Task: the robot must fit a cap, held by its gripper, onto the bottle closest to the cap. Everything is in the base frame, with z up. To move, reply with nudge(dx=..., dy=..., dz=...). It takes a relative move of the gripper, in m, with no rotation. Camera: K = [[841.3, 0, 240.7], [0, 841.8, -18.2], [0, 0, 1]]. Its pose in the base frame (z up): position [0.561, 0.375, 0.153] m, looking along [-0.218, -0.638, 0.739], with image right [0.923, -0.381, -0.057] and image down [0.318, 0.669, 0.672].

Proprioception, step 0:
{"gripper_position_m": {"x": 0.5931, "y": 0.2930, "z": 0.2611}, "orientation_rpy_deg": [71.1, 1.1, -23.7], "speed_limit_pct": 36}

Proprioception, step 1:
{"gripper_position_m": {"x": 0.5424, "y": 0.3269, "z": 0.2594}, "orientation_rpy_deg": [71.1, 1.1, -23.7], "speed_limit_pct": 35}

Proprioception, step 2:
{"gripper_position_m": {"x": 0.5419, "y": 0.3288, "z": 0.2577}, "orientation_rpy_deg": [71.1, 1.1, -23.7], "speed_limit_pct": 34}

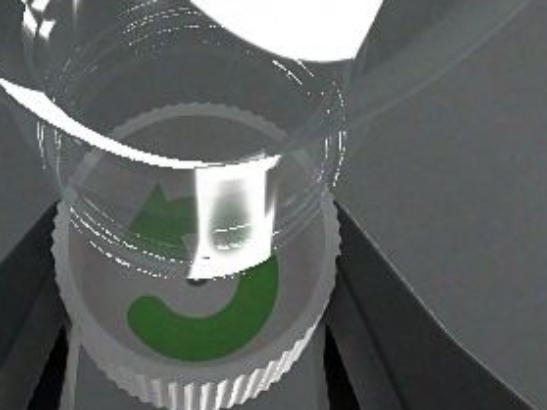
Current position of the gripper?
{"x": 0.5419, "y": 0.3288, "z": 0.2577}

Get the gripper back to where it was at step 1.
nudge(dx=0.0005, dy=-0.0019, dz=0.0017)

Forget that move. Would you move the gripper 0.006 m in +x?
nudge(dx=0.0060, dy=0.0000, dz=0.0000)

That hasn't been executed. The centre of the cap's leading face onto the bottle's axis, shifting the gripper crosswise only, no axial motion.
nudge(dx=-0.0019, dy=-0.0026, dz=0.0000)
